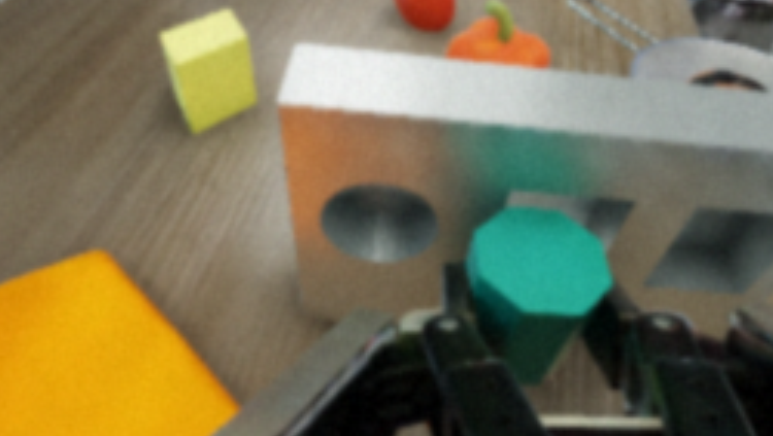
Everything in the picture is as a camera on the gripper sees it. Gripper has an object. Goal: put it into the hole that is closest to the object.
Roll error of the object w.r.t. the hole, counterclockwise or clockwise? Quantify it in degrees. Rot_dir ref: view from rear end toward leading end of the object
1° clockwise
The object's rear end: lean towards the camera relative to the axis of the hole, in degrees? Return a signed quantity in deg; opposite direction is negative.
0
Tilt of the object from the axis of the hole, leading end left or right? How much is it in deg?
1° left
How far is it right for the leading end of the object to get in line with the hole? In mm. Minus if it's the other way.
+12
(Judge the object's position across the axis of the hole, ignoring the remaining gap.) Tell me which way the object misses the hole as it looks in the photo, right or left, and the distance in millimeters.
Left, 12 millimeters
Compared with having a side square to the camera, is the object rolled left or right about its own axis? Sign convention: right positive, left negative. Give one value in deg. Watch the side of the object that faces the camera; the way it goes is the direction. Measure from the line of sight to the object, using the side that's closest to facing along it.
+19
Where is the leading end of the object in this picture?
[516, 250]
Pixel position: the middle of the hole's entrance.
[554, 240]
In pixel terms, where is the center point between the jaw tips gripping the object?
[520, 288]
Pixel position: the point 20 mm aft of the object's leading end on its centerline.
[524, 302]
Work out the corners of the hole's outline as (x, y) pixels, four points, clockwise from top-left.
[510, 190], [636, 201], [589, 282], [484, 273]
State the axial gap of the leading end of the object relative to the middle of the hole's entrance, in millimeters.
2
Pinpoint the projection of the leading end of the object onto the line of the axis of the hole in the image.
[555, 246]
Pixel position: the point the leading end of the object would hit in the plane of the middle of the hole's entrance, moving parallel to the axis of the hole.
[516, 244]
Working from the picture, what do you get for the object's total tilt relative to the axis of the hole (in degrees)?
1
